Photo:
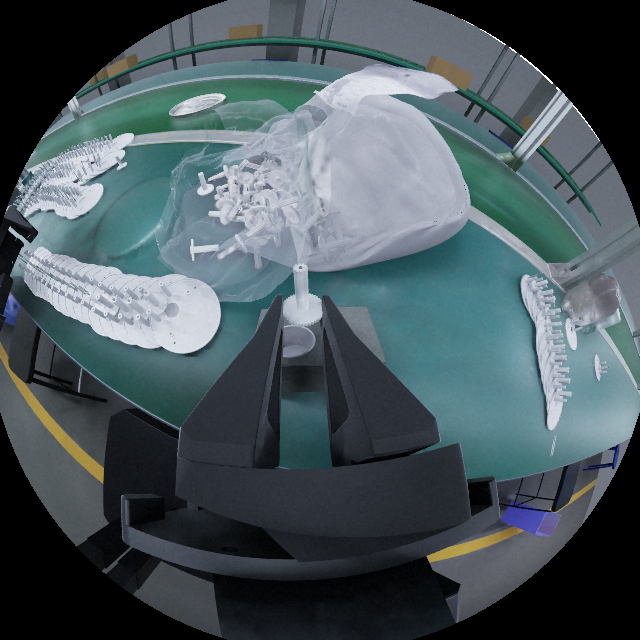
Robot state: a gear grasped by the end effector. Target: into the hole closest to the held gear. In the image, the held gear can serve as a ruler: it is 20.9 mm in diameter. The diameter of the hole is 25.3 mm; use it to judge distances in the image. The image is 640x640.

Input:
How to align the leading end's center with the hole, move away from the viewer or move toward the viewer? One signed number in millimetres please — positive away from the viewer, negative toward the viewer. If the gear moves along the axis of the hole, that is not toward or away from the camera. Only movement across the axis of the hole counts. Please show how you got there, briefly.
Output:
Leading end at [302, 311], hole at [291, 340]
Gap along the axis ≈ 23.8 mm
Pushed straight in, it lands at [304, 346]
Its miss has a component of 7.3 px toward the viewer
Scale that way ≈ 1.21 px/mm
Offset = 7.3 / 1.21 = 6.0 mm
=> 6.0
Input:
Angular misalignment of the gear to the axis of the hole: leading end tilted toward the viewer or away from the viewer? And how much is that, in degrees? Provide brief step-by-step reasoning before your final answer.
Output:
If it were straight, the gear would be seen about 54° from end-on
It's seen about 41° from end-on
Its tail end leans 54 - 41 = 13° toward the viewer, so its leading end points away from the viewer
=> 13° away
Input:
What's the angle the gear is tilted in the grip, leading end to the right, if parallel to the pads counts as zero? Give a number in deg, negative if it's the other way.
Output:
4
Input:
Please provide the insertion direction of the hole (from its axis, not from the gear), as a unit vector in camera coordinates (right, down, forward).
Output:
[-0.01, 0.79, 0.61]
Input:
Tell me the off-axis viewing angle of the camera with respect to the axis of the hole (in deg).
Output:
47
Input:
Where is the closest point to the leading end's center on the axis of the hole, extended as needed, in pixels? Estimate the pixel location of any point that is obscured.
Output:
[288, 305]
